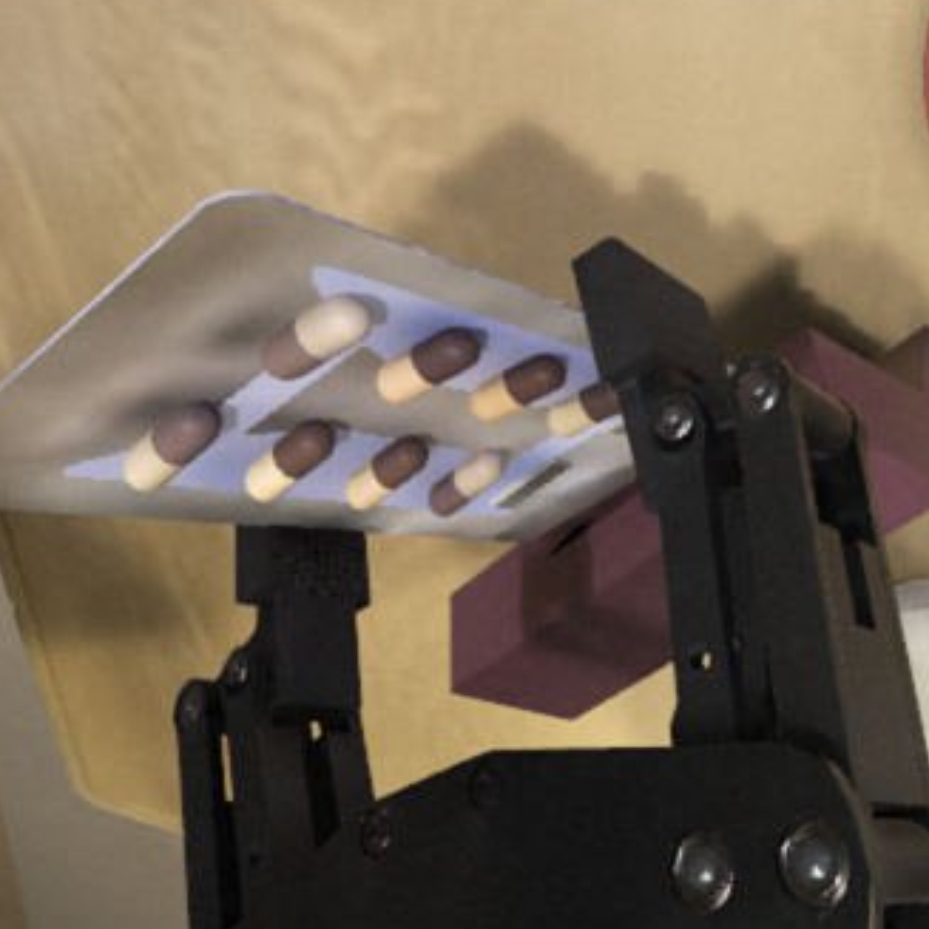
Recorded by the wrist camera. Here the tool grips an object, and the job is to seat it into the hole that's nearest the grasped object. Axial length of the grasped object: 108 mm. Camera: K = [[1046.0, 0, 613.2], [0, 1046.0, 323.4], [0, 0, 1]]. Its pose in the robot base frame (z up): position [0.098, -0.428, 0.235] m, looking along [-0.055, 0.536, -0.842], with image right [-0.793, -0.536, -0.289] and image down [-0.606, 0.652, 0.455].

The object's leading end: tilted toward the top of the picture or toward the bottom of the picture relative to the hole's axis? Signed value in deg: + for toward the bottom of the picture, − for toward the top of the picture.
-7
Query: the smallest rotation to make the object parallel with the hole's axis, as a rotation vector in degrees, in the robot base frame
[-2, 20, 9]
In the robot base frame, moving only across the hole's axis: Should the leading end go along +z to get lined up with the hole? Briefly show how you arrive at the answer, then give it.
Move toward the bottom of the picture ≈ 2.3 mm, along [-0.25, 0.74, 0.63]
Move to the far side ≈ 11.2 mm, along [0.45, 0.66, -0.60]
z: 2.3 × 0.63 + 11.2 × -0.6 = -5.3 mm
So: No
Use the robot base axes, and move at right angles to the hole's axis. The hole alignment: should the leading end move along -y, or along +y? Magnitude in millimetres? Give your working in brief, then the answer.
Move toward the bottom of the picture ≈ 2.3 mm, along [-0.25, 0.74, 0.63]
Move to the far side ≈ 11.2 mm, along [0.45, 0.66, -0.60]
y: 2.3 × 0.74 + 11.2 × 0.66 = 9.1 mm
So: +y, 9.1 mm
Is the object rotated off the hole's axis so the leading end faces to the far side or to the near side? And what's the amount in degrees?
Far side, 20°
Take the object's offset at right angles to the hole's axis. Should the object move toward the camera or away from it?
away
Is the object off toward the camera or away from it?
toward
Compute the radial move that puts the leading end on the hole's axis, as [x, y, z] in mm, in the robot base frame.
[4.5, 9.1, -5.3]
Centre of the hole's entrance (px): (648, 479)
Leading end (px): (655, 469)
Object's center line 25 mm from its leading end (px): (570, 454)
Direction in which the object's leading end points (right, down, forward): [0.56, 0.21, 0.80]
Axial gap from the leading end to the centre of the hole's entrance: 8.1 mm
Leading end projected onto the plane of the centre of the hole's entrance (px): (688, 483)
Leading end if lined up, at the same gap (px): (615, 466)
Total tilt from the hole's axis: 21°
